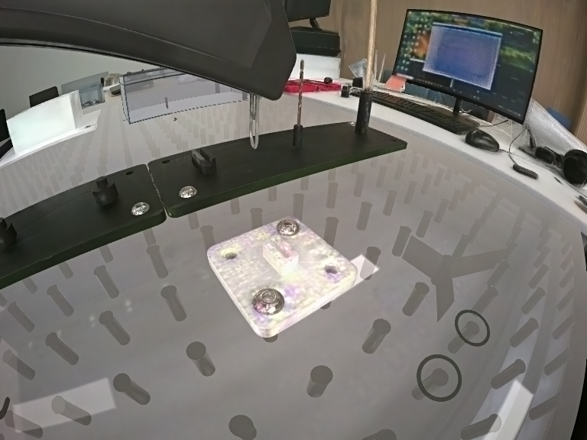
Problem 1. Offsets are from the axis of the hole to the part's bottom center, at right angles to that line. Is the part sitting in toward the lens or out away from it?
out
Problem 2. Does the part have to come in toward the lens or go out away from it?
in
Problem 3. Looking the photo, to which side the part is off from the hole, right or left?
Left
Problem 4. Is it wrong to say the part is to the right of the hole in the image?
Yes
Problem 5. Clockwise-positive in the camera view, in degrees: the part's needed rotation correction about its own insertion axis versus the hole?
-16°
